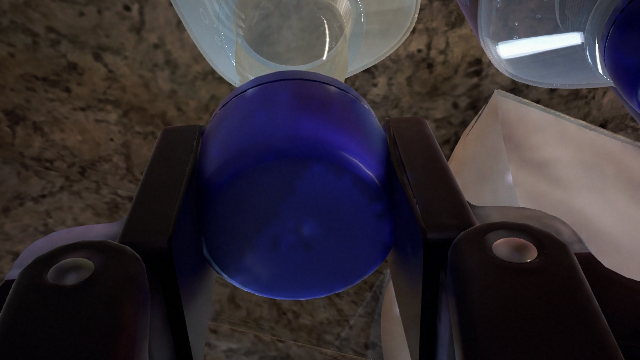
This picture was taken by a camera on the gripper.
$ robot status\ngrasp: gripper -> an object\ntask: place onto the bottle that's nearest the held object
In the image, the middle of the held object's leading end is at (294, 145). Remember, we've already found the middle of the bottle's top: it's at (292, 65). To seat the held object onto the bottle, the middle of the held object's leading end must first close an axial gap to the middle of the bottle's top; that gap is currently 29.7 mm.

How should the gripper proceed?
It's lined up and straight, so push it straight on.
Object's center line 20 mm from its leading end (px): (296, 225)
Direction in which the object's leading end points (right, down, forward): [-0.05, -0.60, 0.80]
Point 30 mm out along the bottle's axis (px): (291, 149)
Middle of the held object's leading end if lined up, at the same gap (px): (291, 148)
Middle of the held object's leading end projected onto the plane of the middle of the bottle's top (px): (293, 63)
